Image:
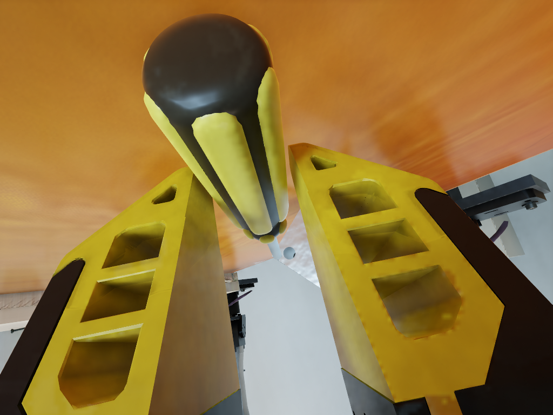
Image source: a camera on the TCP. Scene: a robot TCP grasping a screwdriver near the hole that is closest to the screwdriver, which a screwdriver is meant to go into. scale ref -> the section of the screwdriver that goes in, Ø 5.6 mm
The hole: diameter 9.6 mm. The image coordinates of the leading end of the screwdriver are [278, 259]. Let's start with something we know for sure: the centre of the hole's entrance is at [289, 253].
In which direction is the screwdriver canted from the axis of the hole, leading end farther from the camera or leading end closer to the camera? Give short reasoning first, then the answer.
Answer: Leading end at [278, 259]
50 mm back along its center line: [271, 241]
If it were straight, that would be at [250, 250]
The difference has a component of 15.8 px closer to the camera
At about 1.82 px/mm, that's 15.8 / 1.82 = 8.7 mm
Its tail end leans asin(8.7 / 50) = 10° that way, so its leading end points farther from the camera
Answer: farther
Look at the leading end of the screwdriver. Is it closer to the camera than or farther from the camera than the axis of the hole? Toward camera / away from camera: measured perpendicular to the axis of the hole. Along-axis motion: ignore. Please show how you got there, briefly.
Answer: Leading end at [278, 259], hole at [289, 253]
Gap along the axis ≈ 29.7 mm
Pushed straight in, it lands at [289, 262]
Its miss has a component of 3.6 px closer to the camera
Scale that way ≈ 1.27 px/mm
Offset = 3.6 / 1.27 = 2.8 mm
Answer: closer
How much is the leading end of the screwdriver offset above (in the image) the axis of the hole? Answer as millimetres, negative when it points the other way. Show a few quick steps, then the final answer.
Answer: Leading end at [278, 259], hole at [289, 253]
Gap along the axis ≈ 29.7 mm
Pushed straight in, it lands at [289, 262]
Its miss has a component of 8.5 px down in the image
Scale that way ≈ 1.32 px/mm
Offset = 8.5 / 1.32 = 6.4 mm
Answer: -6.4
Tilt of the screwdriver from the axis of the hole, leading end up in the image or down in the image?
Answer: down
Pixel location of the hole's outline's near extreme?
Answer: [295, 255]
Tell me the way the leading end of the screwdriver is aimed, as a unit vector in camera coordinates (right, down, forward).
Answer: [0.08, 0.34, 0.94]
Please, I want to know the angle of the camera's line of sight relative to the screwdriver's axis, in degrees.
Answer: 11
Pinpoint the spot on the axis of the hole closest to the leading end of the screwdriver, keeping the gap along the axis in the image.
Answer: [278, 248]
